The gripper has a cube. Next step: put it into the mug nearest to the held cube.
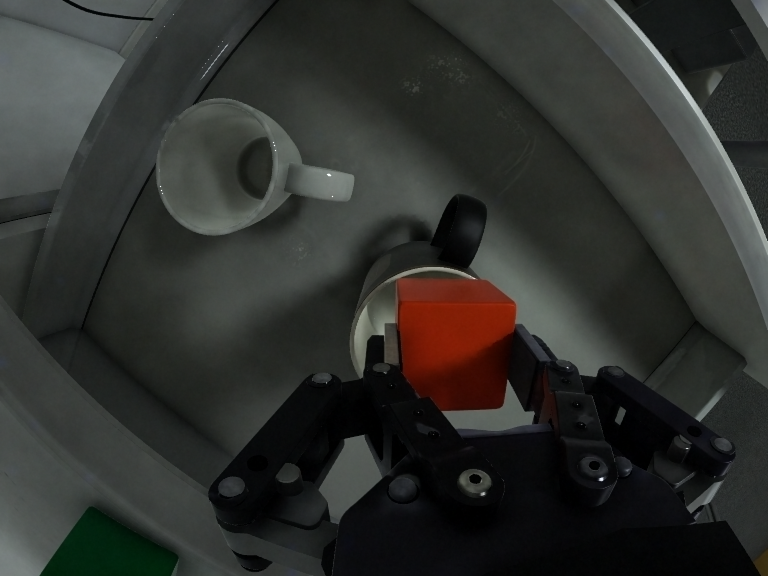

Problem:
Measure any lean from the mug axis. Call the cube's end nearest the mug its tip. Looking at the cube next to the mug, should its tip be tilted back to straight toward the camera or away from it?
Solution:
Its tip should be tilted back toward the camera.

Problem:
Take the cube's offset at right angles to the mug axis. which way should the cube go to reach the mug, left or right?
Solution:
left

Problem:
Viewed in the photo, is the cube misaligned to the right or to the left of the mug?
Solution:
Right

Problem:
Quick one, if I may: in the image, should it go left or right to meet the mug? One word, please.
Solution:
left

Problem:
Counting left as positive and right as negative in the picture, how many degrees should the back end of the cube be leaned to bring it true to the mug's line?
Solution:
2°

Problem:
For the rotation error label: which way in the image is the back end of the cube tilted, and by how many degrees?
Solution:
Right, 2°

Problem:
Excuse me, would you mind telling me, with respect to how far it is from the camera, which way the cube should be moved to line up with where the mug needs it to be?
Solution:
Farther from the camera

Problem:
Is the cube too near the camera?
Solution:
Yes
